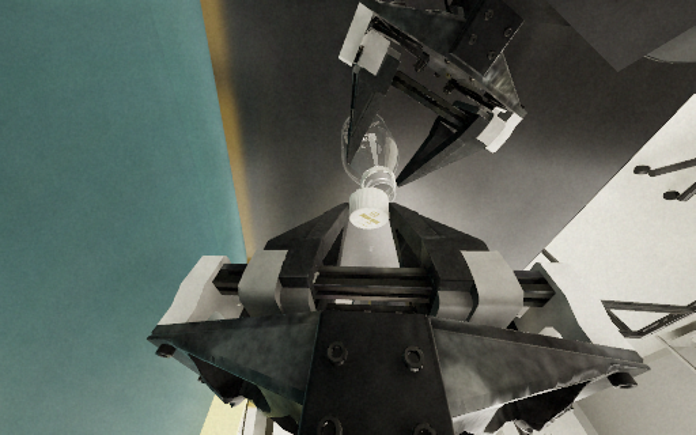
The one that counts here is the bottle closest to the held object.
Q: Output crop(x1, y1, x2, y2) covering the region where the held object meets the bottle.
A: crop(320, 100, 460, 240)
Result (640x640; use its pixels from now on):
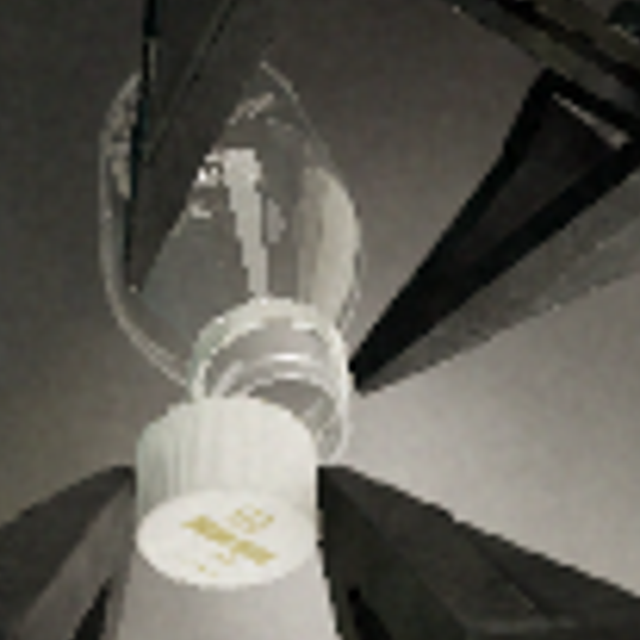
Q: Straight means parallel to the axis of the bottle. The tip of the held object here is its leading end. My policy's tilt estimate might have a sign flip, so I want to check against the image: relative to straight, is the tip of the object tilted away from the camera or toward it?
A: The tip is tilted toward the camera.
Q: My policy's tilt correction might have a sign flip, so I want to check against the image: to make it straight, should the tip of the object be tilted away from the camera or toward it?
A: The tip should be tilted away from the camera.
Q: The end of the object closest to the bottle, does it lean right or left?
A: It leans right.
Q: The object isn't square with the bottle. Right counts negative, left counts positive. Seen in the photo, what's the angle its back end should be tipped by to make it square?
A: -9°
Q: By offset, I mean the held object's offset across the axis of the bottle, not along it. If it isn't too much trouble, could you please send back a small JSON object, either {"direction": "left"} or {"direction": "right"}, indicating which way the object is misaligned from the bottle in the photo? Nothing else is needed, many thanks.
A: {"direction": "left"}
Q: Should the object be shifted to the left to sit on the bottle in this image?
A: No
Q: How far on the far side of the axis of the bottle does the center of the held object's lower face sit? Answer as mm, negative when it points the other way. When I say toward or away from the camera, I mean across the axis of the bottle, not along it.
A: -5.1
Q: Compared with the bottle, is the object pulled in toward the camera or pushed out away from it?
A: Pulled in
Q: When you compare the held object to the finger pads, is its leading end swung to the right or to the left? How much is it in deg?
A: 0 degrees
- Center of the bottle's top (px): (283,432)
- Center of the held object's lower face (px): (225,454)
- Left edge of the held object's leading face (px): (138,464)
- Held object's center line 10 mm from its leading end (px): (225,501)
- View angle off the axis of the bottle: 32 degrees
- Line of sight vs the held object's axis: 51 degrees
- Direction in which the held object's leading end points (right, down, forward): [0.05, -0.83, 0.56]
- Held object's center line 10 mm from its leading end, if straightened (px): (231,486)
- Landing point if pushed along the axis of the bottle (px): (219,423)
